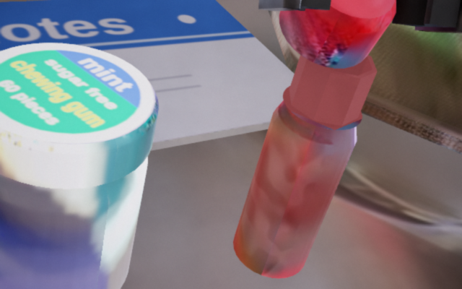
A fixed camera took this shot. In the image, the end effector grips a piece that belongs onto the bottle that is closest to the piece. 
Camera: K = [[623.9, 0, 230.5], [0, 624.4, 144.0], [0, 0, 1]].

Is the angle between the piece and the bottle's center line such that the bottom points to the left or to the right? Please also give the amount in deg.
Left, 9°
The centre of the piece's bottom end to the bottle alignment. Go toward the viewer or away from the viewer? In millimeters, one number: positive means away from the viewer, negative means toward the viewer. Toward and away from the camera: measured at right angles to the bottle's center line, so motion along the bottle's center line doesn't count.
3
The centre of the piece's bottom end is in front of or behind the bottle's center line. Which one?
In front
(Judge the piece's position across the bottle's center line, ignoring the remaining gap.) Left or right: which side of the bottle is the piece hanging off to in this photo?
left
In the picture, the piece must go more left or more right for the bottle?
More right
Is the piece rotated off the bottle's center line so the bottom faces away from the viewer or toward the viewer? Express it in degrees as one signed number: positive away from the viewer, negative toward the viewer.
20
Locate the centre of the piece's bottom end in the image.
(325, 29)
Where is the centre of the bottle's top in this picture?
(340, 57)
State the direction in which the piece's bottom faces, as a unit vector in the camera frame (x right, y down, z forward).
[-0.25, 0.50, 0.83]
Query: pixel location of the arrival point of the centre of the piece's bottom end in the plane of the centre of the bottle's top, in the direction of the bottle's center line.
(316, 54)
